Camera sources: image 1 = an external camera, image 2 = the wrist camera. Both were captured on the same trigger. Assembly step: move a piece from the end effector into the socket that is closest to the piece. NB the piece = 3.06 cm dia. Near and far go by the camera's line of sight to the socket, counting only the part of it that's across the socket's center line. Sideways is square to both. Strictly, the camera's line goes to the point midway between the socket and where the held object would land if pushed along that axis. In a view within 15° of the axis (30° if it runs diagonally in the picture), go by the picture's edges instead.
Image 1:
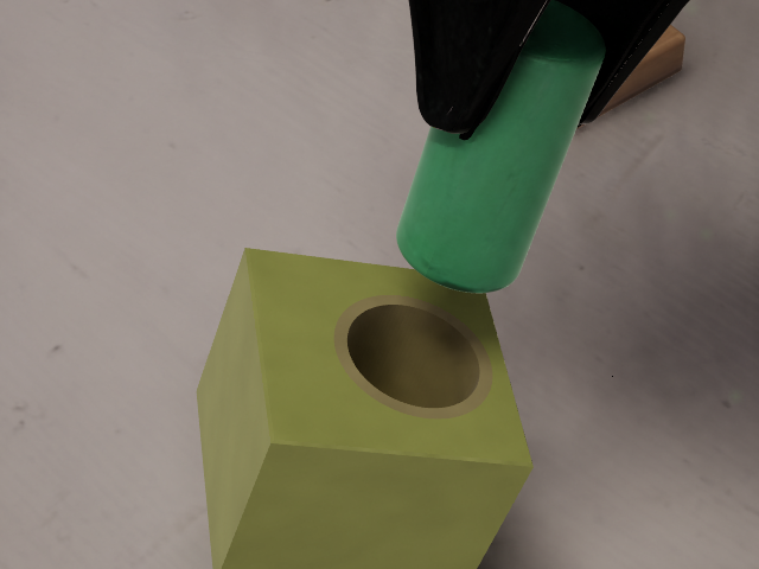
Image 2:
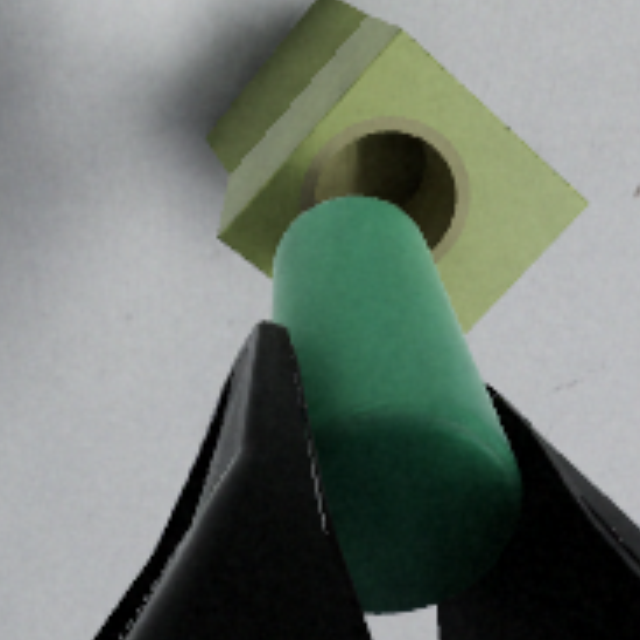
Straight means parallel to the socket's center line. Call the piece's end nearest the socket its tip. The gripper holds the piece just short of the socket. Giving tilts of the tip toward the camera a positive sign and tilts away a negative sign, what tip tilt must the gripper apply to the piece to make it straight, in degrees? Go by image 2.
-4°
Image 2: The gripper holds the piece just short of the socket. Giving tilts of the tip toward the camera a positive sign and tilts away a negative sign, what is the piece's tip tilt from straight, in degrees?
+4°
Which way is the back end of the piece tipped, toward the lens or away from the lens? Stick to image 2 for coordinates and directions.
Away from the lens
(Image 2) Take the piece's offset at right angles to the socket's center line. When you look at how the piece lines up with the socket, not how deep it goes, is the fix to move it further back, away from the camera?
No
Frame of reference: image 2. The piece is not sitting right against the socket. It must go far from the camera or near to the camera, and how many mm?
Near to the camera, by 0.8 mm.
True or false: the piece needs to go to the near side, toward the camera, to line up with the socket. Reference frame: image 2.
True
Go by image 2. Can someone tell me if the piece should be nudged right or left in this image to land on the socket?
It should be nudged right.
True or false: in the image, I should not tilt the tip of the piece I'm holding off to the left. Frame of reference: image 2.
False
